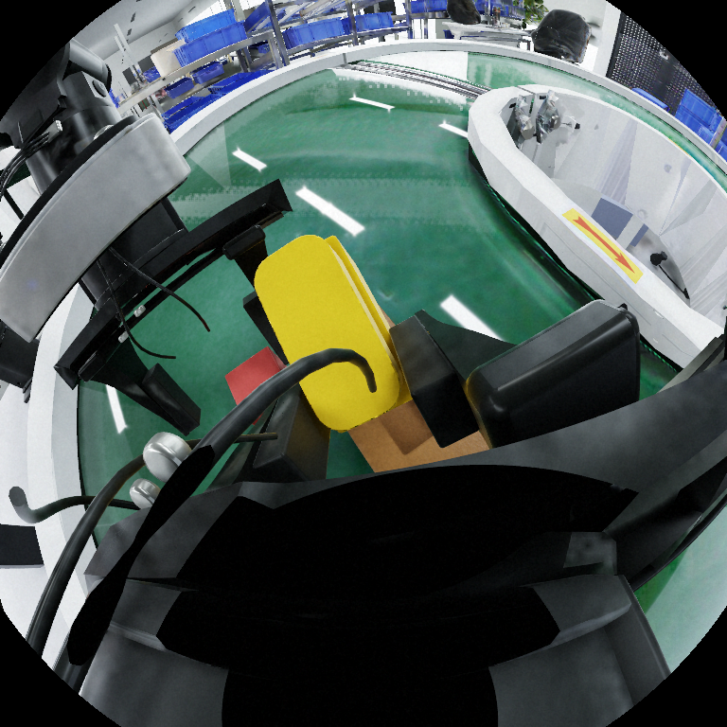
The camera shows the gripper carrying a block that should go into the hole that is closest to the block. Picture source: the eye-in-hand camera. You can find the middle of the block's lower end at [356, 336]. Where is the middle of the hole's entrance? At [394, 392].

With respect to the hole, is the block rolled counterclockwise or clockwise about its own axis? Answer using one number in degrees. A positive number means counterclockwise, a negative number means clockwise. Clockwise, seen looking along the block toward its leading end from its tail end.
-9

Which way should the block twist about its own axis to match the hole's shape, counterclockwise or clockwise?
counterclockwise

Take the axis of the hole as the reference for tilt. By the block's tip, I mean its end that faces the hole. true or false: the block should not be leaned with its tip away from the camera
true

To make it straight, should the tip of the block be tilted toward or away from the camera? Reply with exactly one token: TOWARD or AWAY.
TOWARD

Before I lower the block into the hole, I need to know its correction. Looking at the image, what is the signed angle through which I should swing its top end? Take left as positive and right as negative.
-7°

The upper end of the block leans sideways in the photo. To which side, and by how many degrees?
Left, 7°

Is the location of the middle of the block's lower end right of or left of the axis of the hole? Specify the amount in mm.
13.0 mm left

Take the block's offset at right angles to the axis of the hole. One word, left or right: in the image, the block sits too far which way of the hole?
left

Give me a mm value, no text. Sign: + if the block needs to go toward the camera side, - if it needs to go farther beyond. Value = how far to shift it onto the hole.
18.5

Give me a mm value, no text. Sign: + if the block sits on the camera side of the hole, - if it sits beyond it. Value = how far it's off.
-18.5
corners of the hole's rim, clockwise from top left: [340, 364], [385, 335], [452, 421], [404, 456]
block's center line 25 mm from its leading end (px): [344, 334]
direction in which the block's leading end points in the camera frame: [0.16, -0.05, 0.99]
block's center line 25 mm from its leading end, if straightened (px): [347, 308]
